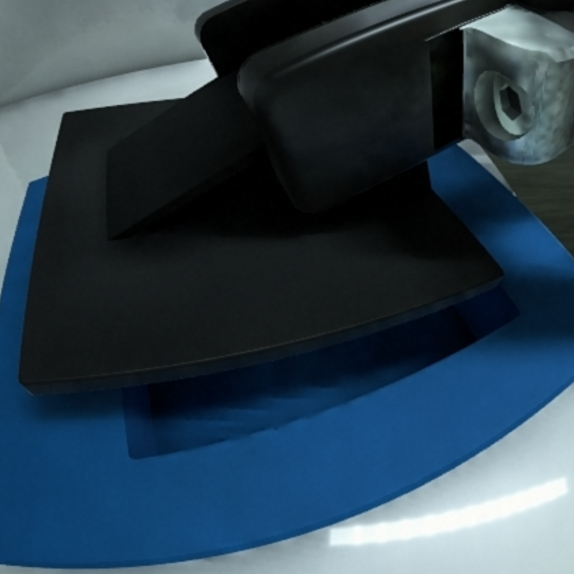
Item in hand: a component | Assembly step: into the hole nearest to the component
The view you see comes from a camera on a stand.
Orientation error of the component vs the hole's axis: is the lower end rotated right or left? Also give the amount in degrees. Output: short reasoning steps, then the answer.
Lower end at (240, 188)
20 mm back along its center line: (246, 81)
If it were straight, that would be at (222, 83)
The difference has a component of 23.8 px right
At about 6.8 px/mm, that's 23.8 / 6.8 = 3.5 mm
Its rear end leans asin(3.5 / 20) = 10° that way, so its lower end points left
Final answer: Left, 10 deg

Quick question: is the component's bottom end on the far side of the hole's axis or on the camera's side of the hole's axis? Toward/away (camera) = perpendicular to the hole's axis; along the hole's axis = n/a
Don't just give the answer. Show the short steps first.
Lower end at (240, 188), hole at (285, 240)
Gap along the axis ≈ 12.5 mm
Pushed straight in, it lands at (248, 237)
Its miss has a component of 6.8 px away from the camera
Scale that way ≈ 3.66 px/mm
Offset = 6.8 / 3.66 = 1.9 mm
Final answer: Far side

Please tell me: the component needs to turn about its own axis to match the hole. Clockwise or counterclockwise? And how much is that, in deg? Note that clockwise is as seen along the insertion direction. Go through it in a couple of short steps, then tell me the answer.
Across its lower end, its midline runs from (49, 216) to (394, 171)
Matched to the hole, that would run from (49, 216) to (394, 171)
So it's rolled about 0°
Final answer: 0 deg

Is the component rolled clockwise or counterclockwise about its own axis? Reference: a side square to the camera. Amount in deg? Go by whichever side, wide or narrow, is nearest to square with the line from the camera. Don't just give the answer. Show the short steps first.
Across its lower end, its midline runs from (49, 216) to (394, 171)
Square to the camera, that would run from (63, 179) to (417, 204)
So it's rolled about 18° counterclockwise
Final answer: Counterclockwise, 18 deg
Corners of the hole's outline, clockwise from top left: (112, 189), (354, 126), (521, 314), (129, 460)
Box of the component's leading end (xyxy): [32, 103, 493, 400]
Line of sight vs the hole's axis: 43 deg
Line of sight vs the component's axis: 53 deg
